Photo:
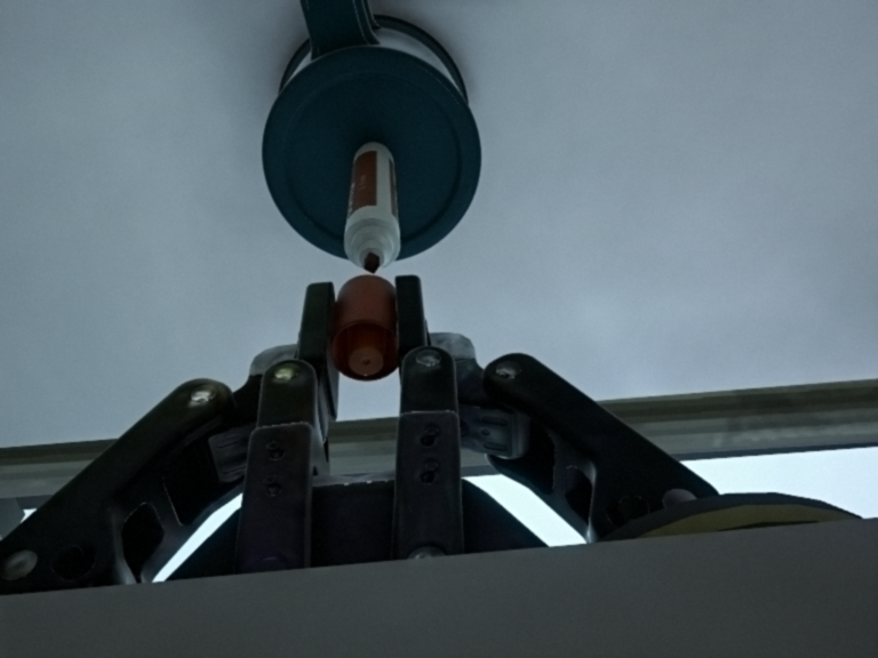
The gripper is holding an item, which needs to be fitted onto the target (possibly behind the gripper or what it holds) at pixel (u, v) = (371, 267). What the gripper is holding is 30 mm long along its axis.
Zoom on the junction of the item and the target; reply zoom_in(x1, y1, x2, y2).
zoom_in(300, 260, 430, 390)
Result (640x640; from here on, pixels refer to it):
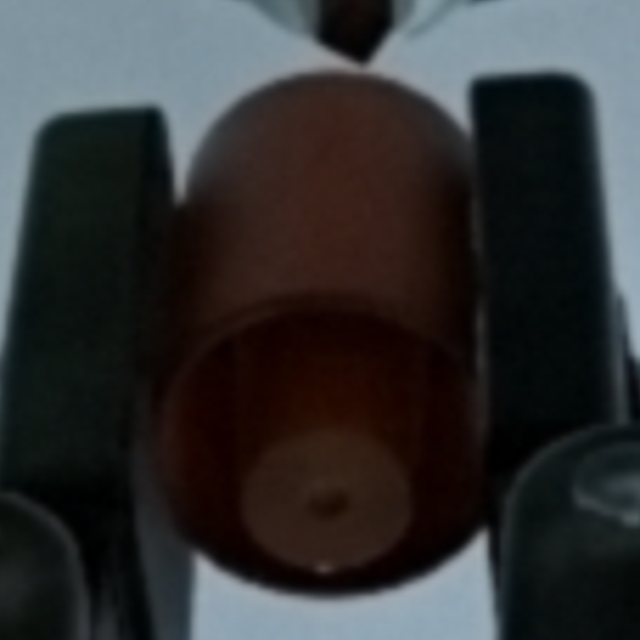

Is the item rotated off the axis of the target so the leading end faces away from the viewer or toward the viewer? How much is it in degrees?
3° toward

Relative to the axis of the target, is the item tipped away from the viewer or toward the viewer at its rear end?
away

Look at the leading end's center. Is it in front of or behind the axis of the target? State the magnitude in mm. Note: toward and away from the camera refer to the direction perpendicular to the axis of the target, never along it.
7.8 mm behind

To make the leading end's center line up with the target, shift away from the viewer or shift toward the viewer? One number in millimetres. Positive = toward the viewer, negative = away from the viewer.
7.8

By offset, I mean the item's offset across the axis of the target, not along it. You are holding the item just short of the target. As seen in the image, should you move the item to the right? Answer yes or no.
Yes

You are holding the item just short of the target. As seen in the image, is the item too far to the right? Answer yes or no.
No

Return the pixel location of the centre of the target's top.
(354, 33)

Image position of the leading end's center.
(338, 204)

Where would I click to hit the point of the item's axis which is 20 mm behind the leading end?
(330, 391)

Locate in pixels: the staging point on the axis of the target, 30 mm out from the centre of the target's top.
(350, 270)

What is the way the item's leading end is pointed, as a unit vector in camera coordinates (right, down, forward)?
[-0.06, -0.54, 0.84]

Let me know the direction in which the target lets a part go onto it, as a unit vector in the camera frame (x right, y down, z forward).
[-0.07, -0.49, 0.87]

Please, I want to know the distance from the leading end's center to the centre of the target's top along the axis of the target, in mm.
7.1

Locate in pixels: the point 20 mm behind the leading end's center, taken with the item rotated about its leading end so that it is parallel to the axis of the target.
(333, 373)

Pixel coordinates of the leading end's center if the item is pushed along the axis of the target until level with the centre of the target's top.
(339, 151)

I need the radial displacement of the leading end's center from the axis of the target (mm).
7.8
